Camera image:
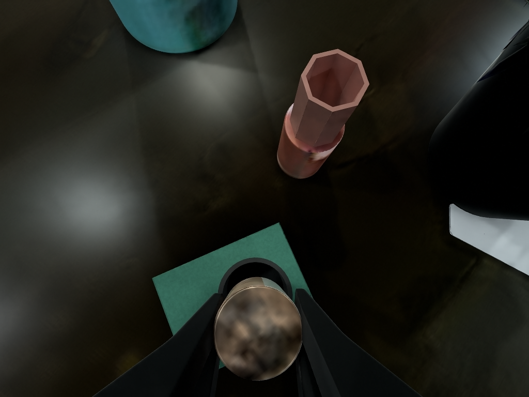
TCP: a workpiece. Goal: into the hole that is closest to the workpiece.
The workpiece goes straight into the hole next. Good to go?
Not yet. Move the workpiece 0.7 mm left and 5.3 mm up in the image. Then slide it straight in.
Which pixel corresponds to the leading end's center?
(256, 310)
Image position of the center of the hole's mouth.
(255, 295)
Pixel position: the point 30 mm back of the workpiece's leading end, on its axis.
(258, 327)
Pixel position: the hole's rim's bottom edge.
(255, 330)
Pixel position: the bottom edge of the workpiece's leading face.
(256, 345)
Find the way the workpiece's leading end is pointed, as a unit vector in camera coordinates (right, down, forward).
[-0.04, 0.18, 0.98]
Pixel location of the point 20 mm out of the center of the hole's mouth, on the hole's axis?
(255, 303)
